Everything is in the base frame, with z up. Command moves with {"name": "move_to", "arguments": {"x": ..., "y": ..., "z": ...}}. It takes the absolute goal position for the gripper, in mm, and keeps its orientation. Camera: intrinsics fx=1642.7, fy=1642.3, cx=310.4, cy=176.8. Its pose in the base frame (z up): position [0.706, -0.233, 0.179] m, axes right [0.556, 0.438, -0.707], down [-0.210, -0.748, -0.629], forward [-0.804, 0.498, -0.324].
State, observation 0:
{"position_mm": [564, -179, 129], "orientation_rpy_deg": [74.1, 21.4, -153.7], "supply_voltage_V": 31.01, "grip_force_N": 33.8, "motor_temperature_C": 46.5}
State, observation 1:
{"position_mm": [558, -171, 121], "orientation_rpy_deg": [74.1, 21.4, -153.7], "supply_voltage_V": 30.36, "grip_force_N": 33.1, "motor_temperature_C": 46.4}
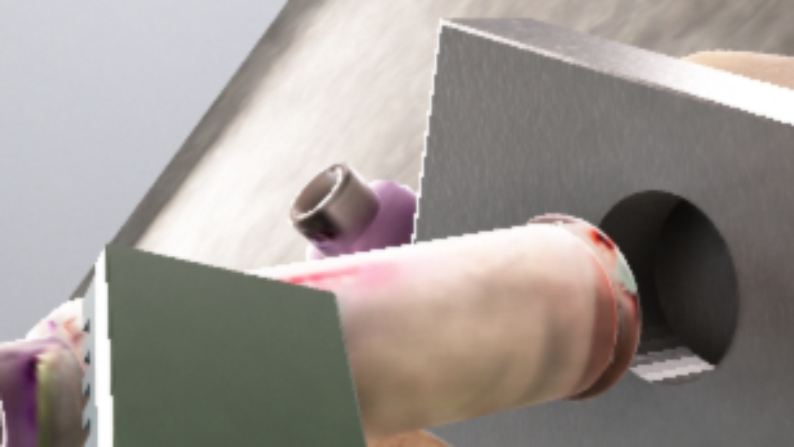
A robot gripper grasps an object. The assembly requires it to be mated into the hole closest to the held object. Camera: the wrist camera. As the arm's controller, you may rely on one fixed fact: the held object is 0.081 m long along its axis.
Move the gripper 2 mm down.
{"name": "move_to", "arguments": {"x": 558, "y": -171, "z": 119}}
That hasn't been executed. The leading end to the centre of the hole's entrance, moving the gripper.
{"name": "move_to", "arguments": {"x": 560, "y": -161, "z": 111}}
